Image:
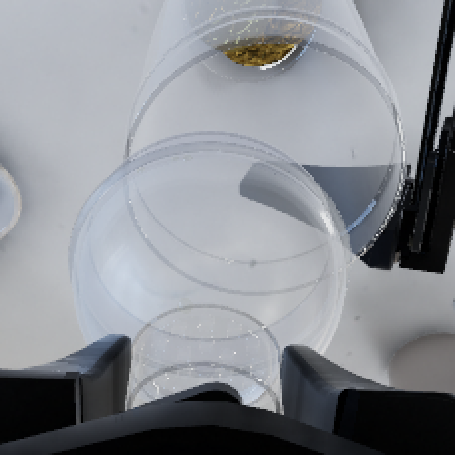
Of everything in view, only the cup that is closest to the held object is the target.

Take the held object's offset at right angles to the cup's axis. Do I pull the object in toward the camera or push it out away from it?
Pull it in toward the camera, 20.4 mm.

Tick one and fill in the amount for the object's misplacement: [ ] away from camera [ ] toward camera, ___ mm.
Away from camera, 20.4 mm

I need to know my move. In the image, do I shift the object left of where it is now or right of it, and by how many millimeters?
Right of it, 16.8 mm

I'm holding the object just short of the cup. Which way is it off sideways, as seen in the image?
Left.

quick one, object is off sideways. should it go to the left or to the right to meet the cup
to the right
